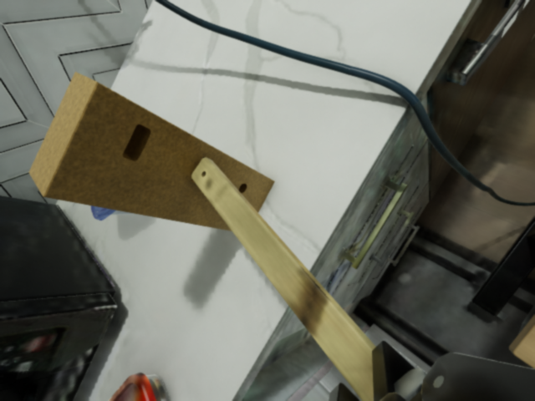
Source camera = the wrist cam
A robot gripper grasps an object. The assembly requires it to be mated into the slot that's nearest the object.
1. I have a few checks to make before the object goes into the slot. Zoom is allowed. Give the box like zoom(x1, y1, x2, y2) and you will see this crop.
zoom(150, 120, 280, 250)
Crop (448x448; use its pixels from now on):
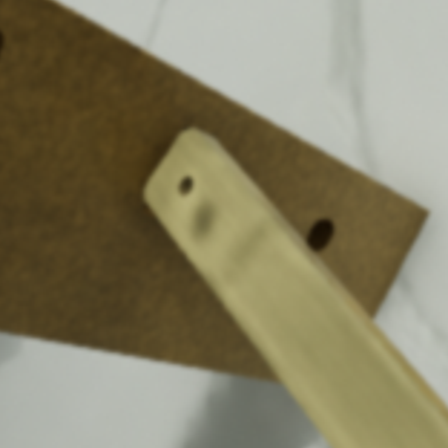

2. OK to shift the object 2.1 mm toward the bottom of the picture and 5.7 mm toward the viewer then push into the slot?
No. That move goes the wrong way. Tilt the object's back end 13° toward the top of the picture and 3° away from the viewer, pivoting on its leading end. Shift the object 2.1 mm toward the bottom of the picture and 5.7 mm away from the viewer. Then guide it straight in.
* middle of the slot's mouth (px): (179, 174)
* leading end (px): (174, 162)
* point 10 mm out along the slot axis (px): (202, 188)
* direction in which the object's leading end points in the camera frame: [-0.57, -0.58, 0.59]
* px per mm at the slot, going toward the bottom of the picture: 3.9
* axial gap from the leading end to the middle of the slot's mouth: 2.5 mm
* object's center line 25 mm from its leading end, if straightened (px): (235, 199)
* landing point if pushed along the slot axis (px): (168, 158)
